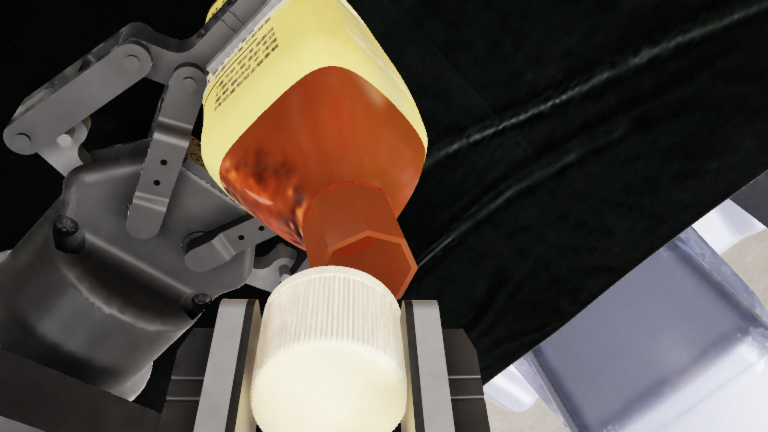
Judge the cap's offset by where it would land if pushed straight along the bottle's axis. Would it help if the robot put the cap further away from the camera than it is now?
No
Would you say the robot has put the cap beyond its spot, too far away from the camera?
Yes
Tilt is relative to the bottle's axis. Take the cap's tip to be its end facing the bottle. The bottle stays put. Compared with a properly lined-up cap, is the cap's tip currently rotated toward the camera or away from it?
The tip is rotated 8.8° away from the camera.
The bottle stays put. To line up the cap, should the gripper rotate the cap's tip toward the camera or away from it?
Rotate the tip 8.8° toward the camera.
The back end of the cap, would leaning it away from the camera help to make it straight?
Yes
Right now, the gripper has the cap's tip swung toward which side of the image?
Right
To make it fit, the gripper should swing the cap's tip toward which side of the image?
Left
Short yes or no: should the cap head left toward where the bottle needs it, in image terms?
No
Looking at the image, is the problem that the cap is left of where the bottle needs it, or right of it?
It's left of it.
